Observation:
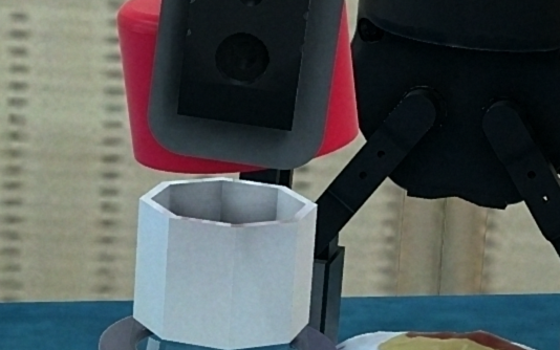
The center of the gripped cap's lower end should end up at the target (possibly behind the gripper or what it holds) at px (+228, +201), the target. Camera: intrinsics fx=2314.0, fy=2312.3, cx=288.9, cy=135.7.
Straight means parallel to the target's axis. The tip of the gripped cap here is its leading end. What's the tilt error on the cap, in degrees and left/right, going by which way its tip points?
9.9° right
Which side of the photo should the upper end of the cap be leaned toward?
The right.
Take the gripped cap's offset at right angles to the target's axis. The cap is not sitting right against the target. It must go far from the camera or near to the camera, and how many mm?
Far from the camera, by 14 mm.
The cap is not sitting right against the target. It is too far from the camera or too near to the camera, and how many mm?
Too near to the camera, by 14 mm.
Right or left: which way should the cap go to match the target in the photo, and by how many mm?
Left, 2 mm
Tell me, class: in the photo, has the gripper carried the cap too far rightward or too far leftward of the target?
It has carried it too far rightward.
